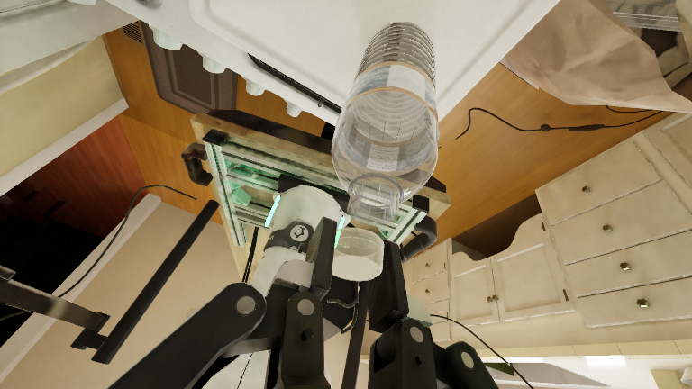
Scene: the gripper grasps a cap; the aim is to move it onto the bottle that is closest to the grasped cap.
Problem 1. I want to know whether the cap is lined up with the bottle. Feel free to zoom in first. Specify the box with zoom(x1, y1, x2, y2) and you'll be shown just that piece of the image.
zoom(320, 170, 430, 280)
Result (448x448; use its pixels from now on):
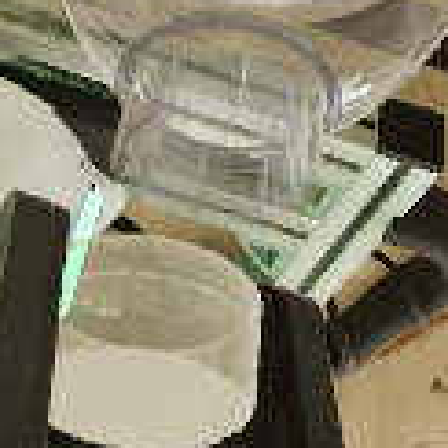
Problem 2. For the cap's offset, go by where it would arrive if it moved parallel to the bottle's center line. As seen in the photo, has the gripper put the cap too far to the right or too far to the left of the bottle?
It has put it too far to the left.
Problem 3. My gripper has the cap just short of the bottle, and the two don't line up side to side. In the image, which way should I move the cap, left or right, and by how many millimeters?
Right, 5.2 mm
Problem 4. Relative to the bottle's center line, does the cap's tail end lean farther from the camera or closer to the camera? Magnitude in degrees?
Closer, 1 degree
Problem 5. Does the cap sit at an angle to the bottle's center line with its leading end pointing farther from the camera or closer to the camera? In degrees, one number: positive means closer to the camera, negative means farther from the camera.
-1
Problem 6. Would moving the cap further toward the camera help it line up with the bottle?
Yes
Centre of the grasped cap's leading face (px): (144, 299)
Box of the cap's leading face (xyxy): [30, 233, 261, 356]
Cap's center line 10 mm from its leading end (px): (136, 377)
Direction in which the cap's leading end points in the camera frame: [0.12, -0.74, 0.66]
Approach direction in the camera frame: [0.21, -0.74, 0.64]
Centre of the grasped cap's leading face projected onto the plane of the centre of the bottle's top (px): (162, 212)
